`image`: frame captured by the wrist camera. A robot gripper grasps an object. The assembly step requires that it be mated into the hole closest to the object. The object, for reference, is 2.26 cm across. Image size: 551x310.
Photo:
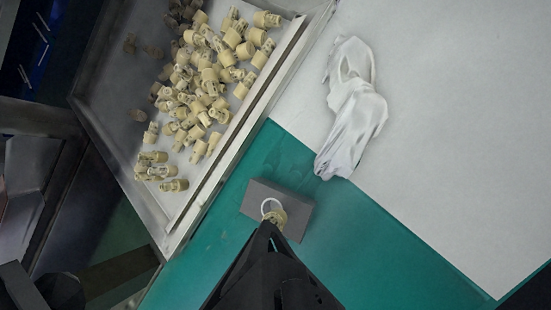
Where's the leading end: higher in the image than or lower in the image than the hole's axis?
lower
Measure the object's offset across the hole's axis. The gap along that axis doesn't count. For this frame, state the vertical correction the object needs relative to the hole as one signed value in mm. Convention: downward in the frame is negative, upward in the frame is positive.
+3.1 mm
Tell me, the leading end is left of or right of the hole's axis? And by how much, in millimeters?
right, 12.8 mm
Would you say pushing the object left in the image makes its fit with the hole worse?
No
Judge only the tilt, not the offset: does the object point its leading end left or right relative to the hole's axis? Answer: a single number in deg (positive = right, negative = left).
-3.1
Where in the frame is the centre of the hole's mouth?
(271, 209)
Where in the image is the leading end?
(278, 216)
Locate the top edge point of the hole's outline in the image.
(271, 199)
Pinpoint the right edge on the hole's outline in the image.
(281, 210)
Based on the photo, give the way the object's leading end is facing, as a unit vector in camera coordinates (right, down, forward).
[0.31, 0.00, 0.95]
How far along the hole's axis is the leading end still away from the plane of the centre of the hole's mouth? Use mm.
Unclear from this far: probably 9 to 32 mm. A closer look would settle it.
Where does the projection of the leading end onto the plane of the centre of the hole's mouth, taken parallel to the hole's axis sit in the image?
(282, 213)
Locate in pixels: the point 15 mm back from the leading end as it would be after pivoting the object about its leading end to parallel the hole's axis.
(273, 221)
